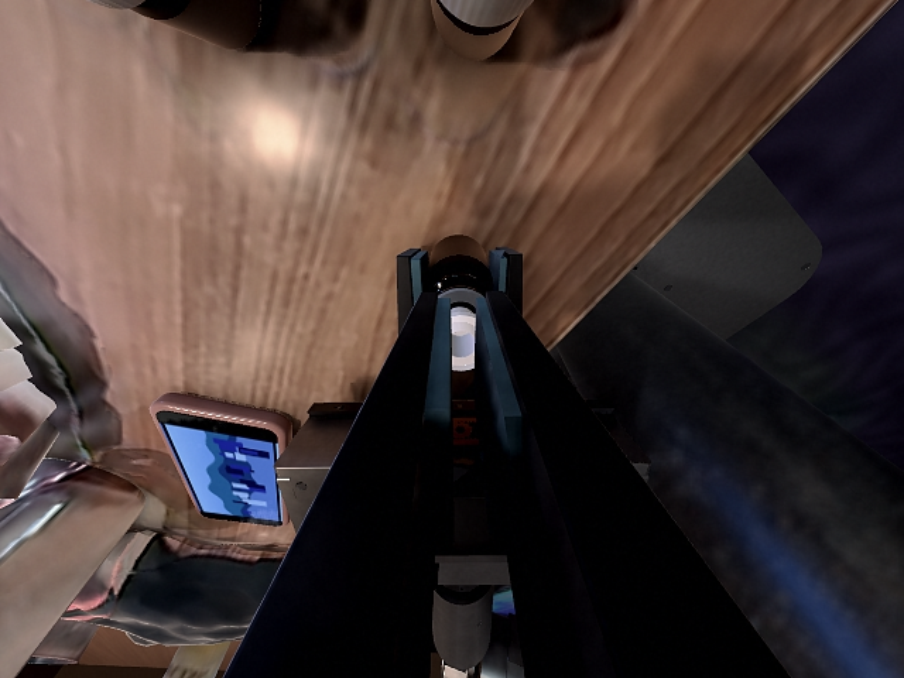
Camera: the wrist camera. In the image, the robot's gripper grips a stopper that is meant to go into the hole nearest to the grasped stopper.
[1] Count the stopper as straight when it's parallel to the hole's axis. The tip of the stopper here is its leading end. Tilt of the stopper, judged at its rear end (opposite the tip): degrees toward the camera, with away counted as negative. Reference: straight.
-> 4.3°
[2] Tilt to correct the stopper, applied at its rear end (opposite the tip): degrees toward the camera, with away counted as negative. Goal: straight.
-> -4.3°
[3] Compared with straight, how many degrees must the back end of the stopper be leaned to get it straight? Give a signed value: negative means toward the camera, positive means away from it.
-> +4.3°
